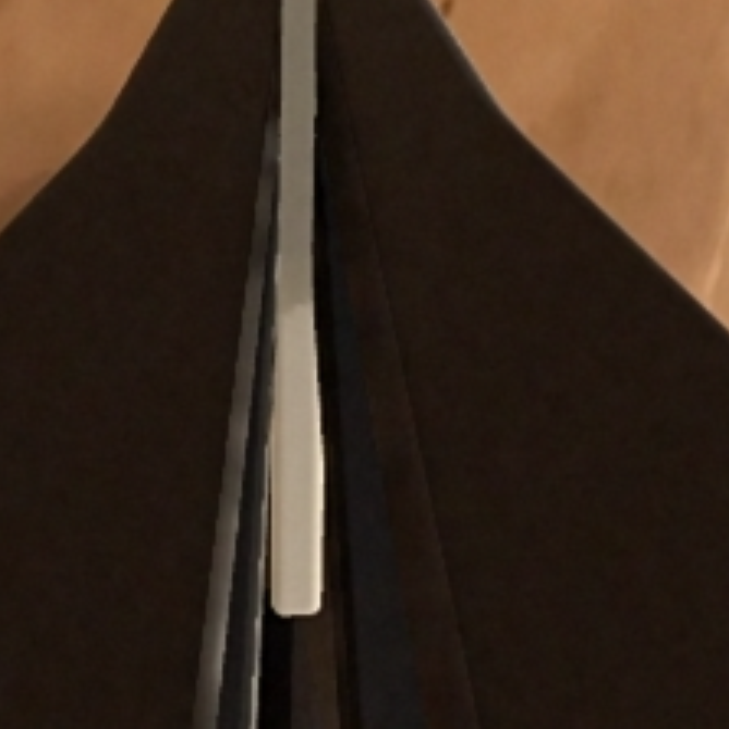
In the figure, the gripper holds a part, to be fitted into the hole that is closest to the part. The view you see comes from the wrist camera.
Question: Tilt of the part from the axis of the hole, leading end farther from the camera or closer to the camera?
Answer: Farther
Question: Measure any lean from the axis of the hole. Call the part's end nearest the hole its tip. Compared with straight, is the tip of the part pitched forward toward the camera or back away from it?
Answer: The tip is pitched back away from the camera.
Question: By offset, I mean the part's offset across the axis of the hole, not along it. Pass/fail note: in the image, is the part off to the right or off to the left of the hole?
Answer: Off to the right
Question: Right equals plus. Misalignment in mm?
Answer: 1.5 mm
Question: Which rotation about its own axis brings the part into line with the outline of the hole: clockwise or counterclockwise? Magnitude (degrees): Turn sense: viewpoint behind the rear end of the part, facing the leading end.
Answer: 10° counterclockwise
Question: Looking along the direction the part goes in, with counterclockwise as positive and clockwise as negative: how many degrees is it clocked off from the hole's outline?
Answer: -10°
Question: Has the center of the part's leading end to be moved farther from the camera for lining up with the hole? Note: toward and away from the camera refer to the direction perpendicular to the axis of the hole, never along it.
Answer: No
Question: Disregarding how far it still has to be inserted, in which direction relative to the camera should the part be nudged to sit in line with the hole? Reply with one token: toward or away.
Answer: toward
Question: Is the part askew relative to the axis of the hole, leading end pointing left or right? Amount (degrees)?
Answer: 0°
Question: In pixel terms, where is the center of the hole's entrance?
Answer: (270, 674)
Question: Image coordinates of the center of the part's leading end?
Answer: (294, 548)
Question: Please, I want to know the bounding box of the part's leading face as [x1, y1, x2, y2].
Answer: [271, 481, 320, 621]
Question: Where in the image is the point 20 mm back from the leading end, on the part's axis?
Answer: (297, 308)
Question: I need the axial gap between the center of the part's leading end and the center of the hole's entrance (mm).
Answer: 7.6
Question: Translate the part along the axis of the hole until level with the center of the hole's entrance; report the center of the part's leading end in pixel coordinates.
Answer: (292, 638)
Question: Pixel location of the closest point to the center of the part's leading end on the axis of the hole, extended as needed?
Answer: (272, 581)
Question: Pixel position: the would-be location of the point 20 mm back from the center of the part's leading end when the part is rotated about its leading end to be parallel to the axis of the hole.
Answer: (300, 299)
